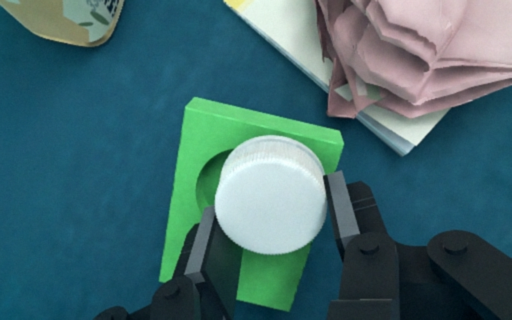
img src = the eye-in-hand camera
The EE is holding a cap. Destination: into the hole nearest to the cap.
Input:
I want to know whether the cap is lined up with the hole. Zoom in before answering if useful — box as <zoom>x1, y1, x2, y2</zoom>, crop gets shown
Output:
<zoom>160, 0, 450, 290</zoom>
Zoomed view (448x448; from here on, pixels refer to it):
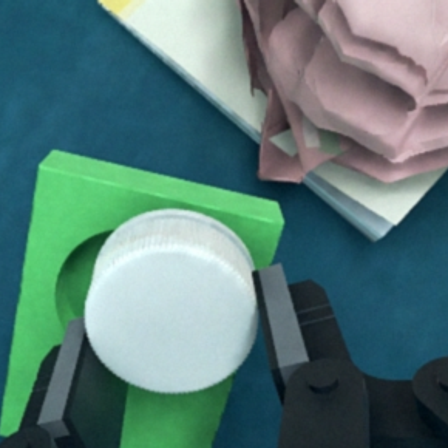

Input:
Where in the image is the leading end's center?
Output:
[173, 284]

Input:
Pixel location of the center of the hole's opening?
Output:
[132, 302]

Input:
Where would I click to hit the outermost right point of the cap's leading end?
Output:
[254, 298]

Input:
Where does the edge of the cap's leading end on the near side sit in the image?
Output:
[188, 209]

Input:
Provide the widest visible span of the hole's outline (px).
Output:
157 px

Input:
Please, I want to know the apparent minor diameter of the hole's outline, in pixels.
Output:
139 px

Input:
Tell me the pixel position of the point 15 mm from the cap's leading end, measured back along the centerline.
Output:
[170, 317]

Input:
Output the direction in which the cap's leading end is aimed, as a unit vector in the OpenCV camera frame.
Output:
[0.08, -0.42, 0.91]

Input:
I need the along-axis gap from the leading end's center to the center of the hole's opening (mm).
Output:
6 mm

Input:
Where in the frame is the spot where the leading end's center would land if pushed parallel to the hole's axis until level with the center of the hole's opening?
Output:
[175, 274]

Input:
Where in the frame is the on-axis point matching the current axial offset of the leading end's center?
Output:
[129, 313]

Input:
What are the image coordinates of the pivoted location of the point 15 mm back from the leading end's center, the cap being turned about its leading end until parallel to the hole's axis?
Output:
[170, 315]

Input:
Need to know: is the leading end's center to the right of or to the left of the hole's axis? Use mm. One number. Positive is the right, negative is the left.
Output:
9

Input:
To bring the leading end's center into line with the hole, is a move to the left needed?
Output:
Yes

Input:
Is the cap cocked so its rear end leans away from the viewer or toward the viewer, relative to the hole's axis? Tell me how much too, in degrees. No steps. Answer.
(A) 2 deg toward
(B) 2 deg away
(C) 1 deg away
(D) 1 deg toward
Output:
B

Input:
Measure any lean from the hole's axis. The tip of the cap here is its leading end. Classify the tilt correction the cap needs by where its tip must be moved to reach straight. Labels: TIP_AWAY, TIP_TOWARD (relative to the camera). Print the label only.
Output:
TIP_AWAY

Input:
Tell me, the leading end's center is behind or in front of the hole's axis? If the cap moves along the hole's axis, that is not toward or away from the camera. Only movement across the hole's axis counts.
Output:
In front

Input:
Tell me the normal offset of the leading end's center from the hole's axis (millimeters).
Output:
13 mm
